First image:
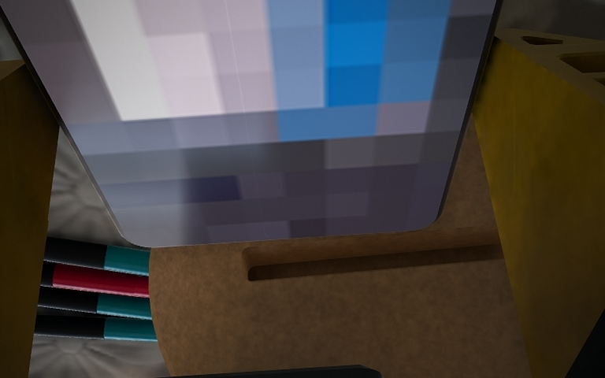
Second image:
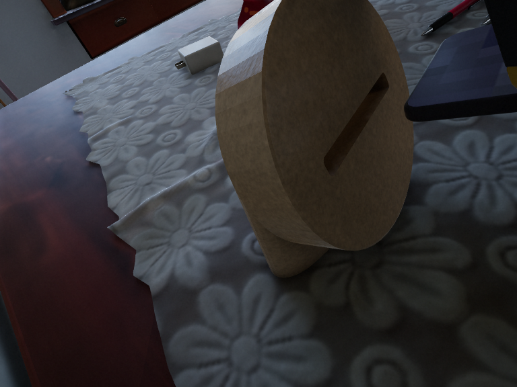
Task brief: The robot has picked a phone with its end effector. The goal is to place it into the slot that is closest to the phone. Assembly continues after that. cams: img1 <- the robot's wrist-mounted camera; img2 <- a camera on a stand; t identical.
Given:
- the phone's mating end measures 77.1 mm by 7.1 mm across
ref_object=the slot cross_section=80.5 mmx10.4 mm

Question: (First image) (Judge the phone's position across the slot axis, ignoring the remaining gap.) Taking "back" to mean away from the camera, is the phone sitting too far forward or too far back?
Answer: too far forward

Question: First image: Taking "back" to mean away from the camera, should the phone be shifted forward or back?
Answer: back

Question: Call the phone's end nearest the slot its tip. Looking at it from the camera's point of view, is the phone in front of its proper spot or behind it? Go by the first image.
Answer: front

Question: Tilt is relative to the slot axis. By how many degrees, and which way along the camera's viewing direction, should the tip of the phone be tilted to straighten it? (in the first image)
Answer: 6° away from the camera

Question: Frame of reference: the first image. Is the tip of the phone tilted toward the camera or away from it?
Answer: toward

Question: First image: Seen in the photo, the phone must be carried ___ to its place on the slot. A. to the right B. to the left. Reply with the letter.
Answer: A

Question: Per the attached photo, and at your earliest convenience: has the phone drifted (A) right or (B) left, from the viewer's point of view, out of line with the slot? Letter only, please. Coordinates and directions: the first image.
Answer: B
